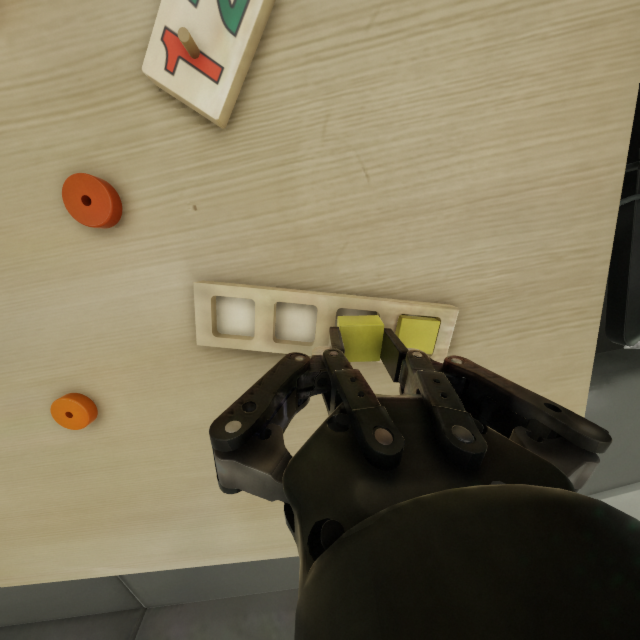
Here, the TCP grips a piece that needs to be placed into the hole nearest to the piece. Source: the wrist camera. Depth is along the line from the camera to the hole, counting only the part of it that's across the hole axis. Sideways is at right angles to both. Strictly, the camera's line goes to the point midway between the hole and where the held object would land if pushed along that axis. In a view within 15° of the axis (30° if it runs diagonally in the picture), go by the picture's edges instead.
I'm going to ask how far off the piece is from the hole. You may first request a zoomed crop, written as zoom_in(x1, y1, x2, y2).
zoom_in(300, 290, 400, 390)
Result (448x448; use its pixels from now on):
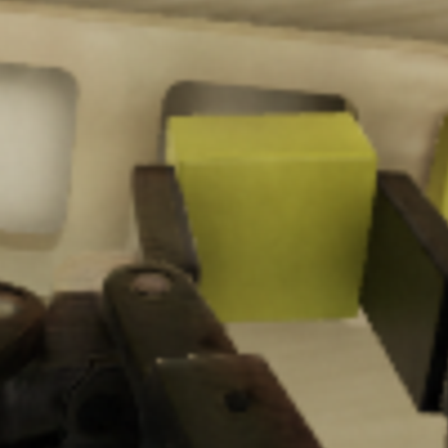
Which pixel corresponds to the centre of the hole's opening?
(249, 181)
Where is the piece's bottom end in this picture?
(254, 193)
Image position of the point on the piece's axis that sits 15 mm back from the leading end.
(270, 238)
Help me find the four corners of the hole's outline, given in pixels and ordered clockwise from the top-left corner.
(164, 78), (360, 97), (328, 280), (142, 262)
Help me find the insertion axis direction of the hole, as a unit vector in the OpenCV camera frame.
[0.01, -0.28, 0.96]
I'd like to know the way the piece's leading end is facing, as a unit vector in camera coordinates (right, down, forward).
[-0.03, -0.42, 0.91]
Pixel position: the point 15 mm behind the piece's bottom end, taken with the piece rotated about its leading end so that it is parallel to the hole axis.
(267, 225)
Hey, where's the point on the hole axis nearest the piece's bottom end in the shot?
(259, 207)
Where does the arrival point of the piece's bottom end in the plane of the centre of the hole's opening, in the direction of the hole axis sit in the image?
(243, 169)
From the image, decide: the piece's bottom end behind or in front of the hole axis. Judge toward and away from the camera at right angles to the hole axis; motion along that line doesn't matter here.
In front
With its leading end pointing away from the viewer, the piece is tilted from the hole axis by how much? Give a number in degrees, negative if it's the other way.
-9
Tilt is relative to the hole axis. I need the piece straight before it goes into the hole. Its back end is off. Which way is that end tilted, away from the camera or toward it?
Away from the camera.
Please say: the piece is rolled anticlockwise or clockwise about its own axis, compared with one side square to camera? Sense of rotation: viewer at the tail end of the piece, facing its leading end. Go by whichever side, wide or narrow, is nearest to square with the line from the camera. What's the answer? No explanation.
Clockwise
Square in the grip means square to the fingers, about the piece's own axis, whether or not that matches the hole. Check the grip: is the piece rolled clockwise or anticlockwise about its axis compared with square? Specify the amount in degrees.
Anticlockwise, 2°
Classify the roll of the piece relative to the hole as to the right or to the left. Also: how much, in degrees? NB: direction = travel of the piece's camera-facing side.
Left, 6°
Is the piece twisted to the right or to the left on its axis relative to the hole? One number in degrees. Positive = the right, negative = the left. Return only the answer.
-6
